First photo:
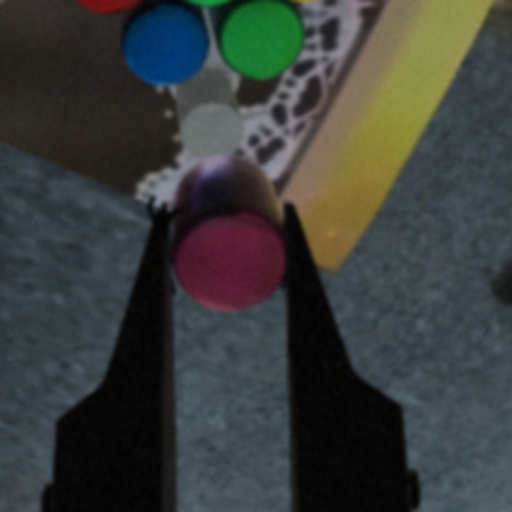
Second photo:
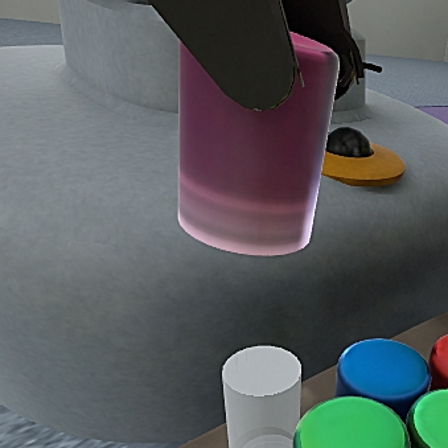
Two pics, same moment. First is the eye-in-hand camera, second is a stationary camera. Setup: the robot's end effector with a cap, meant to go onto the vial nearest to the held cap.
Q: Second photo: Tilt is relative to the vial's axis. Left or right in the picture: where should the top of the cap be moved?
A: Left

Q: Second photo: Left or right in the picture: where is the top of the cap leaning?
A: Right

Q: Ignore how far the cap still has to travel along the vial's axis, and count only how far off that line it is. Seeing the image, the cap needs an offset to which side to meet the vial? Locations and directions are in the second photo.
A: The right

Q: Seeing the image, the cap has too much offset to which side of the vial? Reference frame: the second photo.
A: The left

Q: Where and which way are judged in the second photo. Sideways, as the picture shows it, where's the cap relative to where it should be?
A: Too far left

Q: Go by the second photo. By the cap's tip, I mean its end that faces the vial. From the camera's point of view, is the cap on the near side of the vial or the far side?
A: The far side.

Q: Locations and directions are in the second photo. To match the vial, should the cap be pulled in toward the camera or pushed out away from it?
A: Pulled in

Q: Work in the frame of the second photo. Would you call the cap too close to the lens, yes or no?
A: No
